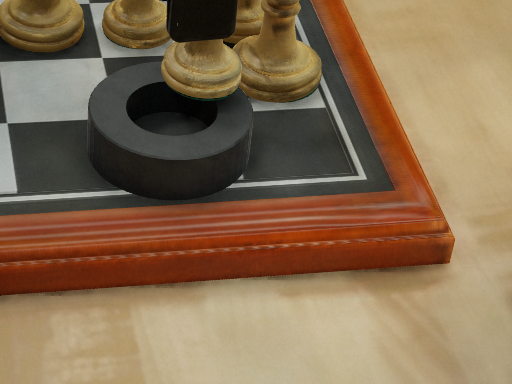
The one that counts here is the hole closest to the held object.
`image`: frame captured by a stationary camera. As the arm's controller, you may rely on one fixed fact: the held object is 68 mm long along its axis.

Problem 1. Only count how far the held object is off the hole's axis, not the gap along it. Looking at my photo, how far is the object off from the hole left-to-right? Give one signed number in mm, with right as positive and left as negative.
+9.4 mm
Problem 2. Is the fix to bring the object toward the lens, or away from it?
Toward the lens, 9.0 mm.
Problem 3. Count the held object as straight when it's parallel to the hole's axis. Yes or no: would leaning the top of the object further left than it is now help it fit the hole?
yes
